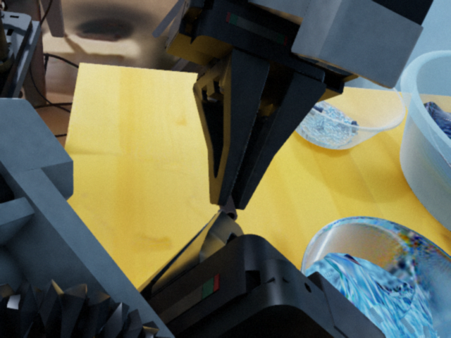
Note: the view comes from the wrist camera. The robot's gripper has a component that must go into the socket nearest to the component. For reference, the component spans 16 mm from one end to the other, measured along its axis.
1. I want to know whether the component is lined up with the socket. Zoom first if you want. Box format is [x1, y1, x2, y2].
[150, 150, 250, 250]
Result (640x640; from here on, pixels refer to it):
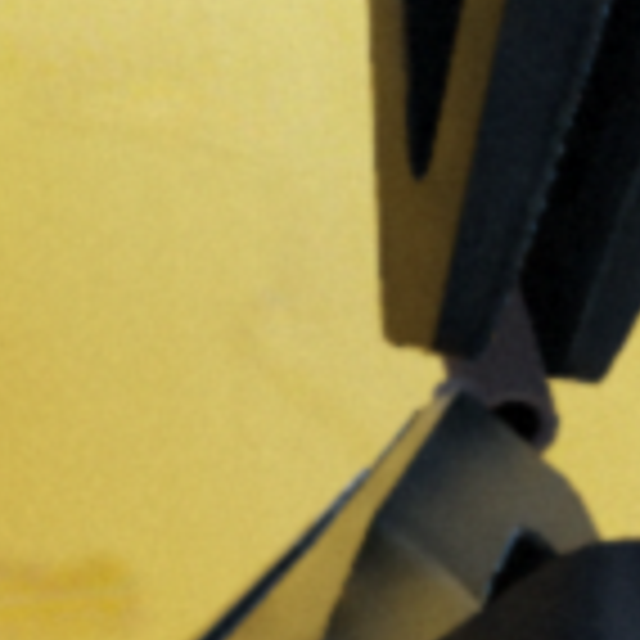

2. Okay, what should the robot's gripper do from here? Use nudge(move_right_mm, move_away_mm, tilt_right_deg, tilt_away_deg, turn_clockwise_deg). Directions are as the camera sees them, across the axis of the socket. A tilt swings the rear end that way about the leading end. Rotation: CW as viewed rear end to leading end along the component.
nudge(3.7, 6.2, 10, 4, 0)

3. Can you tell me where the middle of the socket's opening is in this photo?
[511, 430]

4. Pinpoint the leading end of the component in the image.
[458, 399]

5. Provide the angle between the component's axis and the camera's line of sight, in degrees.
38°

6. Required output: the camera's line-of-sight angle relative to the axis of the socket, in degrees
42°

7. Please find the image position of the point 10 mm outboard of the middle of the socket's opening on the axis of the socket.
[530, 510]

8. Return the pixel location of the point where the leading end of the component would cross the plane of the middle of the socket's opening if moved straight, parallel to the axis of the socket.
[455, 384]
